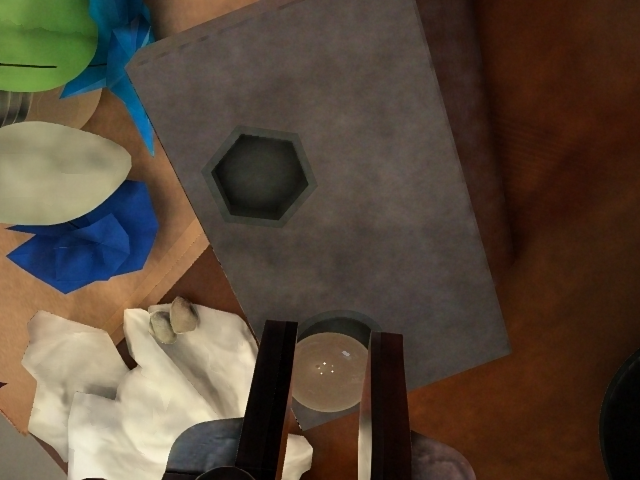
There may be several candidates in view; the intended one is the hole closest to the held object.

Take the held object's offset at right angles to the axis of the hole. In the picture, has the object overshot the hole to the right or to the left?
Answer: It has overshot to the left.
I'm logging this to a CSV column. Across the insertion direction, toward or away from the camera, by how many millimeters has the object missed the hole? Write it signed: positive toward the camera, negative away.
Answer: 9
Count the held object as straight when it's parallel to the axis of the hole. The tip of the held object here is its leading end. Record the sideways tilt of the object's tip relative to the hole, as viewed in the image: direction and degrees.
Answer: Right, 11°
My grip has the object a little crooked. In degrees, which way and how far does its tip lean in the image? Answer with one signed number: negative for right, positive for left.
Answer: -11°
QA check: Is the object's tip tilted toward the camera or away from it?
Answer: The tip is tilted 4° toward the camera.
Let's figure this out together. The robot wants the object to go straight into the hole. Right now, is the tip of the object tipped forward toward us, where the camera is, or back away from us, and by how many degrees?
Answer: Forward toward us, 4 degrees.
